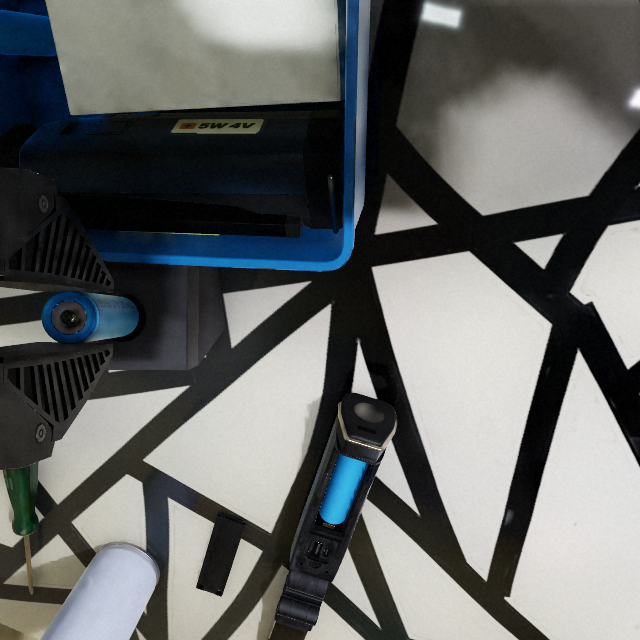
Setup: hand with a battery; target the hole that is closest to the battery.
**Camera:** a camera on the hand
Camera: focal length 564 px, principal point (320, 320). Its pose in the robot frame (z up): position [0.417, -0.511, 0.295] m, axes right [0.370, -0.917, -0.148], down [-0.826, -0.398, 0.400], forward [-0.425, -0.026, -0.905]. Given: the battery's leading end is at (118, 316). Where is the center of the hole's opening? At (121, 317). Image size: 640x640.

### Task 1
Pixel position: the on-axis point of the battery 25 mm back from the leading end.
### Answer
(103, 316)
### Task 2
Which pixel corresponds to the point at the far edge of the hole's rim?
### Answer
(96, 317)
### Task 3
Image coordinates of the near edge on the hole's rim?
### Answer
(145, 317)
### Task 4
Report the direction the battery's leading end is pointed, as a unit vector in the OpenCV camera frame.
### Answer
[-0.10, -0.01, 0.99]
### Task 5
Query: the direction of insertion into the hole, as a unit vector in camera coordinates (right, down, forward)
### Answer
[-0.03, -0.01, 1.00]
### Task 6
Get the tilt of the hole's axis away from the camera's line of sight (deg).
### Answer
18
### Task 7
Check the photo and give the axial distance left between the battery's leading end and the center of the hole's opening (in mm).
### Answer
15.6
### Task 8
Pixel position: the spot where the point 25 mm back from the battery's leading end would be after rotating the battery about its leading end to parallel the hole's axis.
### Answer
(98, 316)
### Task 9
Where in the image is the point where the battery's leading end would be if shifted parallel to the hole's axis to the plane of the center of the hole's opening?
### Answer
(129, 316)
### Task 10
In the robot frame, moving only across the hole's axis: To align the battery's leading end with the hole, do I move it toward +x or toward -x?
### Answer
-x
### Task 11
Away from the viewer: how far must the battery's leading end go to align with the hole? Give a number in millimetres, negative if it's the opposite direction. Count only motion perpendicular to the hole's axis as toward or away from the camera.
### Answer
3.9
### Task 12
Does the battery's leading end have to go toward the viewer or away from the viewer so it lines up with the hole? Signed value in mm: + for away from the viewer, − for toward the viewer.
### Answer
3.9
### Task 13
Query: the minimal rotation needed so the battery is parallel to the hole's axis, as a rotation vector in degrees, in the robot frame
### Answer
[-4, -2, 2]
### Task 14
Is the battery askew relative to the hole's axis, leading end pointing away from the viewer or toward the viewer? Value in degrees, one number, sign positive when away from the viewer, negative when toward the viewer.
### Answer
4
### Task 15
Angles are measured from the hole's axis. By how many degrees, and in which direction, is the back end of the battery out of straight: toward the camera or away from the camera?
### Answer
4°, toward the camera
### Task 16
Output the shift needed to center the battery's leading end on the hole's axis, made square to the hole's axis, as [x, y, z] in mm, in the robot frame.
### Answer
[-1.7, 3.4, 0.8]
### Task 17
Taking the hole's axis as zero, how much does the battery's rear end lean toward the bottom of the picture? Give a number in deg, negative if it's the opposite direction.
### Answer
0
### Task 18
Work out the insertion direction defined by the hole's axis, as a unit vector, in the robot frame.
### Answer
[-0.43, 0.00, -0.90]
